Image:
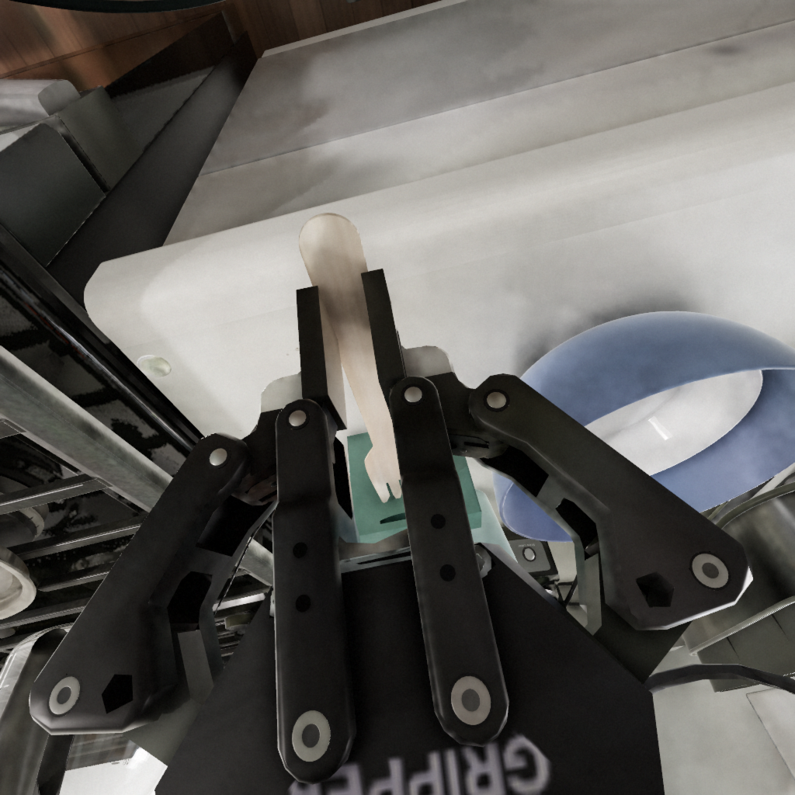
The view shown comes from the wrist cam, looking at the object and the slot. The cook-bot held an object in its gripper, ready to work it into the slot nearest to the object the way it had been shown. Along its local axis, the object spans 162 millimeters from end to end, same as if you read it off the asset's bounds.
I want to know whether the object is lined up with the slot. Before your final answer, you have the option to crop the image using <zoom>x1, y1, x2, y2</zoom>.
<zoom>300, 360, 490, 550</zoom>
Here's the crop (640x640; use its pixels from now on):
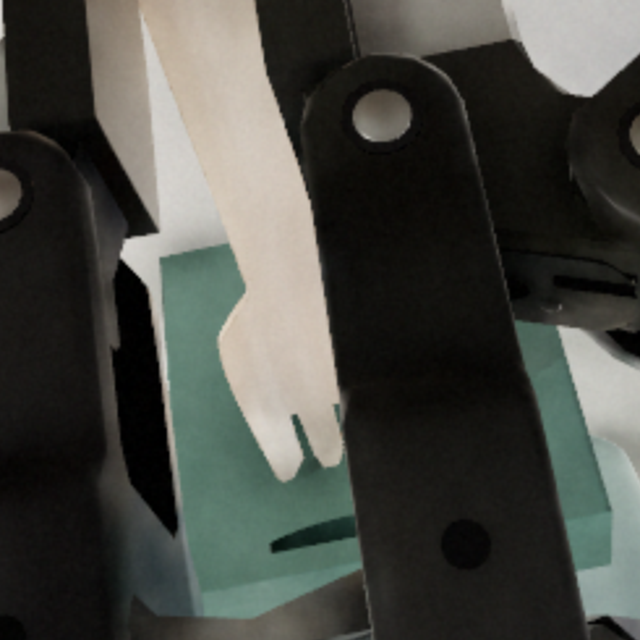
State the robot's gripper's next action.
Move the object 3.2 mm to the left and 9.9 mm toward the viewer. Then guide it straight in.
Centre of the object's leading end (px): (352,461)
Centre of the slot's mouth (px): (352,526)
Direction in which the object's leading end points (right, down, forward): [0.15, 0.64, 0.75]
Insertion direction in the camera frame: [0.15, 0.64, 0.75]
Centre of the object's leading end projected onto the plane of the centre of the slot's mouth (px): (354,467)
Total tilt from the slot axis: 0°
